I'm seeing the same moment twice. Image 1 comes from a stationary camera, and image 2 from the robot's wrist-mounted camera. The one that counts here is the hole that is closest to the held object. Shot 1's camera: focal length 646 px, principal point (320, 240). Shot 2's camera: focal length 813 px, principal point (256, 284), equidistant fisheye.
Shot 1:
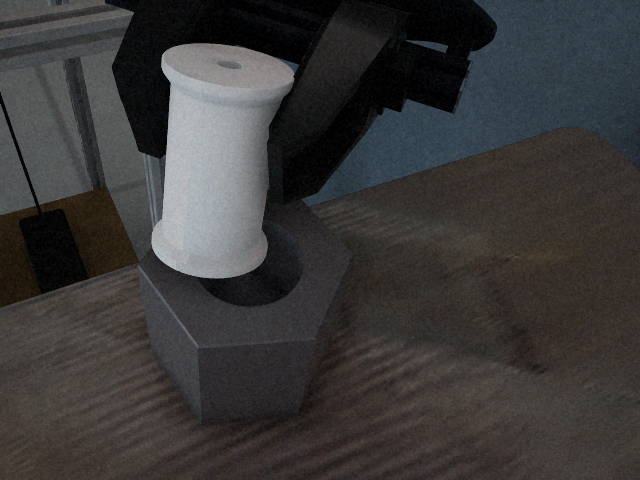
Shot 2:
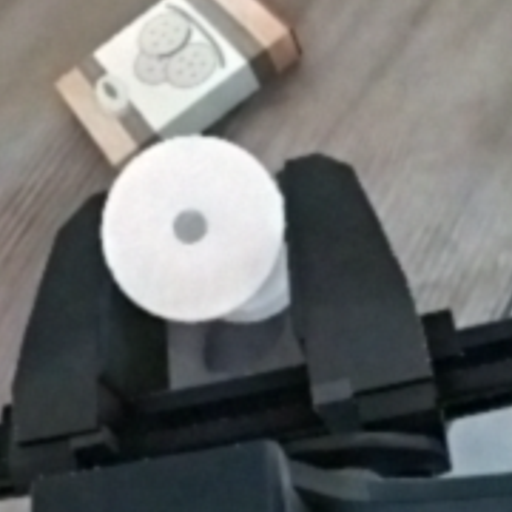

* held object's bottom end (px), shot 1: (210, 245)
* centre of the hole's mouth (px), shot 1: (249, 259)
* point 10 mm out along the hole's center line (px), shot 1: (250, 237)
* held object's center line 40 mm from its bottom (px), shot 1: (225, 102)
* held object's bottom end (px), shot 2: (243, 252)
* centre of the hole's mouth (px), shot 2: (224, 306)
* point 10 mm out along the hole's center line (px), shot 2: (209, 291)
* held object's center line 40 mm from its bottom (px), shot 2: (202, 233)
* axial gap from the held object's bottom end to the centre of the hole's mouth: 10.0 mm
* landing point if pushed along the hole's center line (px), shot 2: (255, 270)
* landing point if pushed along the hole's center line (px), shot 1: (210, 267)
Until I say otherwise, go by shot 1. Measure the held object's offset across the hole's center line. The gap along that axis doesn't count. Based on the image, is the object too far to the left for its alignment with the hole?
Yes
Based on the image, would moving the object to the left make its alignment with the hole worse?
Yes
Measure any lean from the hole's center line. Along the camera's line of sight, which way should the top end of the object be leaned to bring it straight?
Toward the camera
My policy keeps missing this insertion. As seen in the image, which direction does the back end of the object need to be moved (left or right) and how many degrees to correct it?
Left, 5 degrees
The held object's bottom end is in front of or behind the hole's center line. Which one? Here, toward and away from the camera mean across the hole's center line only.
in front
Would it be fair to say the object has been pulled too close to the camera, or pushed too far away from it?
pulled
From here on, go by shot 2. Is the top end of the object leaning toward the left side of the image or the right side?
Right side
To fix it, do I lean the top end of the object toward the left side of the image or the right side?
Left side
